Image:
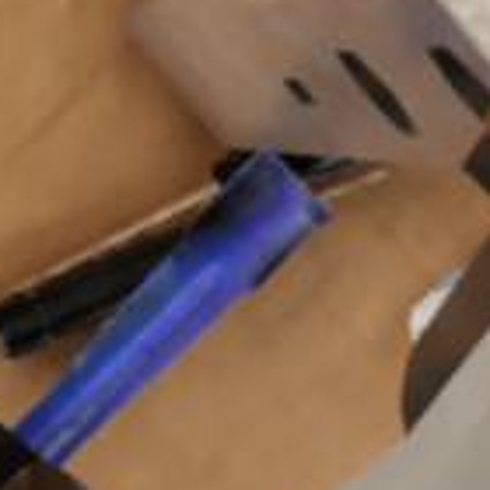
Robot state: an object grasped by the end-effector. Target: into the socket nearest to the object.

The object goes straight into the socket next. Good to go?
Not yet. Tilt the object's tail end 16.8° toward the viewer, pivoting on its leading end. Move the object 2 mm toward the viewer. Then slide it straight in.
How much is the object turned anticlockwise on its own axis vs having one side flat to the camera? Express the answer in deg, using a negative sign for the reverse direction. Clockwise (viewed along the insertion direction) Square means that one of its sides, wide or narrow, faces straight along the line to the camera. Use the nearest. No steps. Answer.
-19.4
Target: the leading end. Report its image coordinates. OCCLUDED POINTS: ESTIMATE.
(299, 179)
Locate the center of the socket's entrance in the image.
(378, 93)
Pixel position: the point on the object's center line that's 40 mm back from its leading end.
(63, 422)
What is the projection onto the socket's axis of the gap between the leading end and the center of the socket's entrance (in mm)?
14 mm
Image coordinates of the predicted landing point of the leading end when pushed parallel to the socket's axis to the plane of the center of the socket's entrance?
(376, 99)
